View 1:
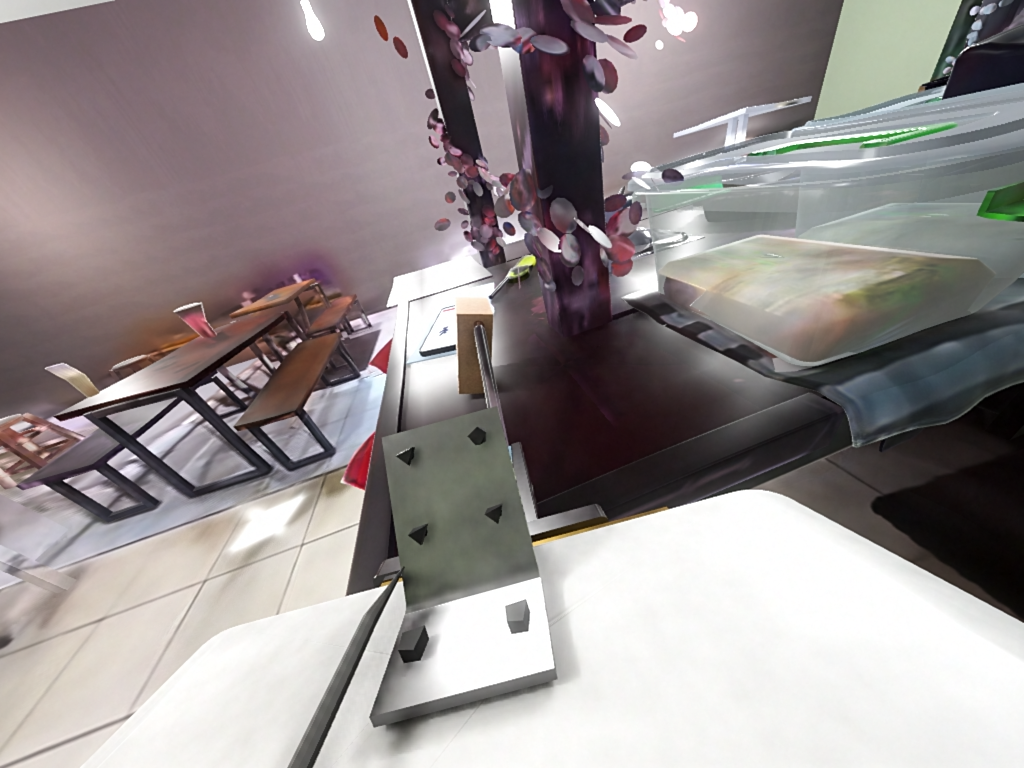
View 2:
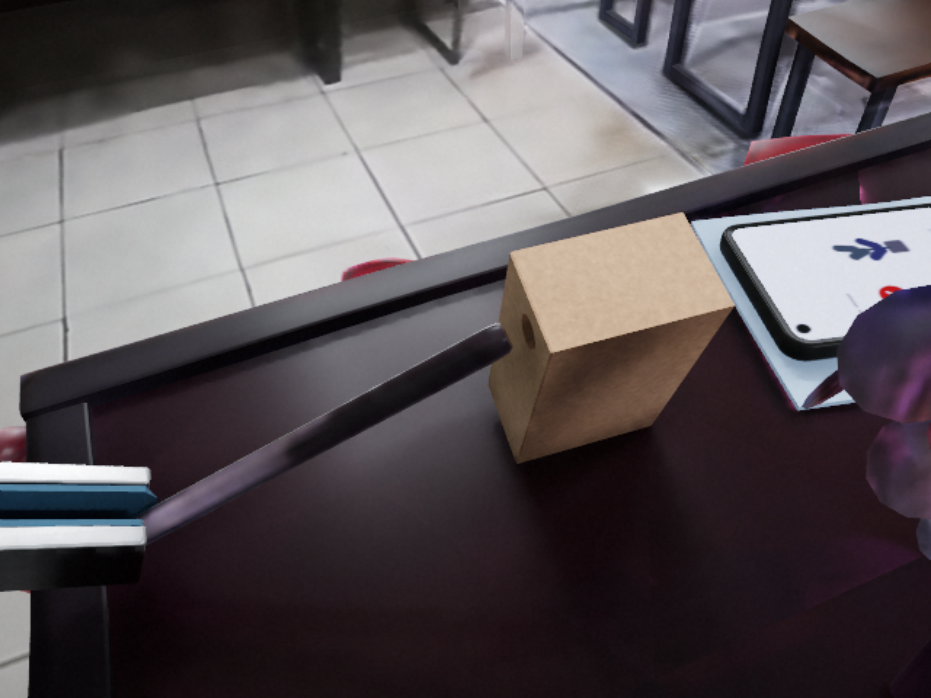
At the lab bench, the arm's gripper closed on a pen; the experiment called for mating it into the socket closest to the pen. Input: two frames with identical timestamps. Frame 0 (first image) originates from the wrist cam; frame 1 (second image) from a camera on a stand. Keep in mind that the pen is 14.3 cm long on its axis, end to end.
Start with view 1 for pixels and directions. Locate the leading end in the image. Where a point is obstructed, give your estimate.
[479, 328]

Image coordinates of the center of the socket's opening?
[478, 326]

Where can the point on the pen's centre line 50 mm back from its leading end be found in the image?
[488, 377]

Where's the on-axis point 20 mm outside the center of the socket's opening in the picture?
[480, 335]

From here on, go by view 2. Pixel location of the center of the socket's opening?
[528, 332]

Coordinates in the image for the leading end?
[506, 336]

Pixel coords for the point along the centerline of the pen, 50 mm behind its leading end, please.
[340, 424]

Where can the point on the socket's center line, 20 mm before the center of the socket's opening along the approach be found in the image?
[453, 351]

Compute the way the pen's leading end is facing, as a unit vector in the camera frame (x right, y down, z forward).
[0.87, -0.46, -0.16]

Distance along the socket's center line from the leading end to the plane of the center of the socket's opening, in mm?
6 mm

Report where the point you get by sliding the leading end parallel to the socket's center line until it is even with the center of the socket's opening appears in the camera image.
[528, 330]

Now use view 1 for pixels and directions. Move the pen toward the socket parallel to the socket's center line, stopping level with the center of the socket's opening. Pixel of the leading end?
[478, 325]

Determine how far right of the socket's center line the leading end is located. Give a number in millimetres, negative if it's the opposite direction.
0

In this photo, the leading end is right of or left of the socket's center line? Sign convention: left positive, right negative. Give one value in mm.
0

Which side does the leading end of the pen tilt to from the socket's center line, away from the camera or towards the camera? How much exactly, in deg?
Towards, 24°
